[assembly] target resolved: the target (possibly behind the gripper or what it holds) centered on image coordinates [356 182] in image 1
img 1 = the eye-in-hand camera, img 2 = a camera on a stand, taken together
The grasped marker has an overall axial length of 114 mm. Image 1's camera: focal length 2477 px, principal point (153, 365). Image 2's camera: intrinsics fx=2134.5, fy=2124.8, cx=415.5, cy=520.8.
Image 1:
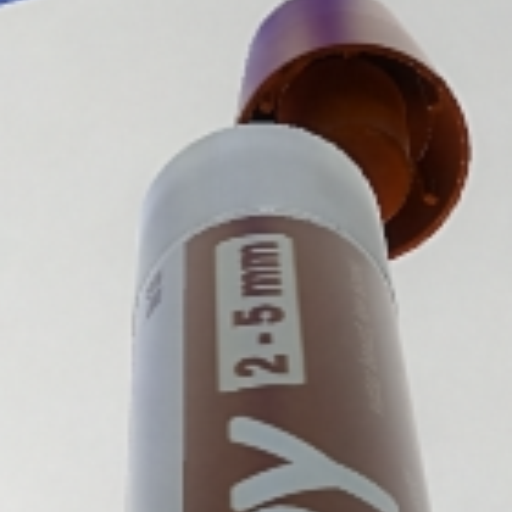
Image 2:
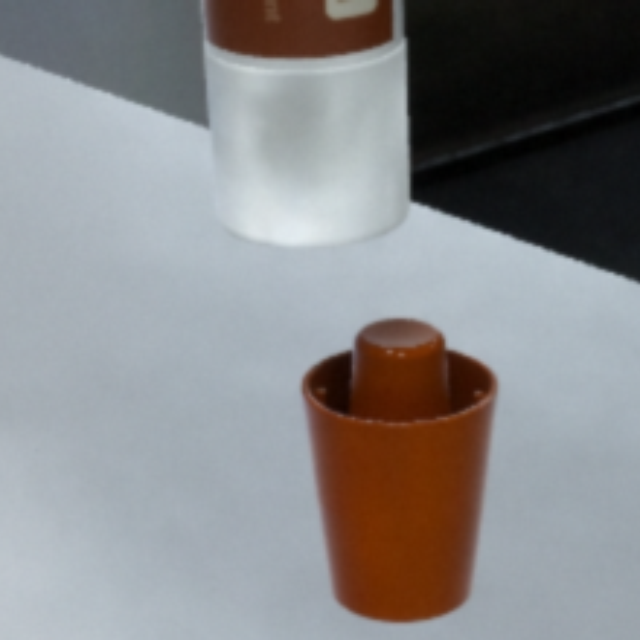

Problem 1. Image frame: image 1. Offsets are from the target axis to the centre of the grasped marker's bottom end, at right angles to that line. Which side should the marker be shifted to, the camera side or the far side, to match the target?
The far side, 2.5 mm.
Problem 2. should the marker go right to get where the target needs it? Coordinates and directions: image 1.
yes
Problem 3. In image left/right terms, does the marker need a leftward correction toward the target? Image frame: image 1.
No
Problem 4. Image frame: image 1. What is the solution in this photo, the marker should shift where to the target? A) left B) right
B
